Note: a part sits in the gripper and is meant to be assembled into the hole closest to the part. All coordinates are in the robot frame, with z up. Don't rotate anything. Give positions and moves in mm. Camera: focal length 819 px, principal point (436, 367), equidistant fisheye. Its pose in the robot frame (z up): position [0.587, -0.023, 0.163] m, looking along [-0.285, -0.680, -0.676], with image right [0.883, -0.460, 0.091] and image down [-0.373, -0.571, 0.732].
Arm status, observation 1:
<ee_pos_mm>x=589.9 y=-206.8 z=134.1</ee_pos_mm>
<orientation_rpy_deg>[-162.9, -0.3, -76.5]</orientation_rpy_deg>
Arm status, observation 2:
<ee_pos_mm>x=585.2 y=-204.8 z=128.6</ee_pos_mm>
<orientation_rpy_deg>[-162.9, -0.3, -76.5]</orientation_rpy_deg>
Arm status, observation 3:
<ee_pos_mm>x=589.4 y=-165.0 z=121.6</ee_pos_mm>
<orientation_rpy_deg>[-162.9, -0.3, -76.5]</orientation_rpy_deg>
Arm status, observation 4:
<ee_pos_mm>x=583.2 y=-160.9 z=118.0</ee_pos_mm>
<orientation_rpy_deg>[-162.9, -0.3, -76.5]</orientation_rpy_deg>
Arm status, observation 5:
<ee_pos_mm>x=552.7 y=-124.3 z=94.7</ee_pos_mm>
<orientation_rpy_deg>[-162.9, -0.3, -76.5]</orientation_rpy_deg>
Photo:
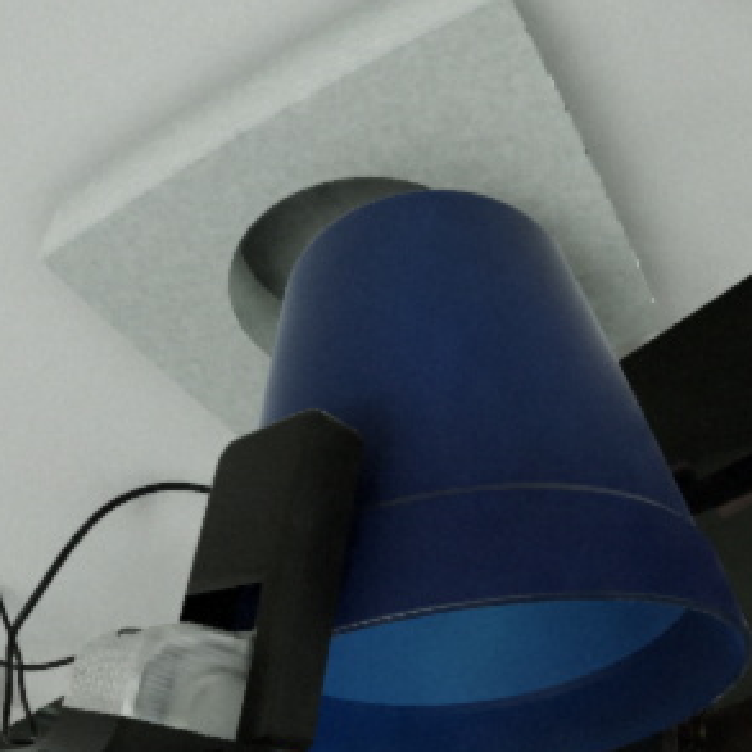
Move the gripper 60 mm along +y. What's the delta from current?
x=0.0 y=60.0 z=0.0
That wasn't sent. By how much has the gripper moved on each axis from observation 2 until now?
x=-32.5 y=80.5 z=-33.9
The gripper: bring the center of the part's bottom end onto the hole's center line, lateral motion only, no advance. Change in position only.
x=-16.8 y=-4.9 z=0.0
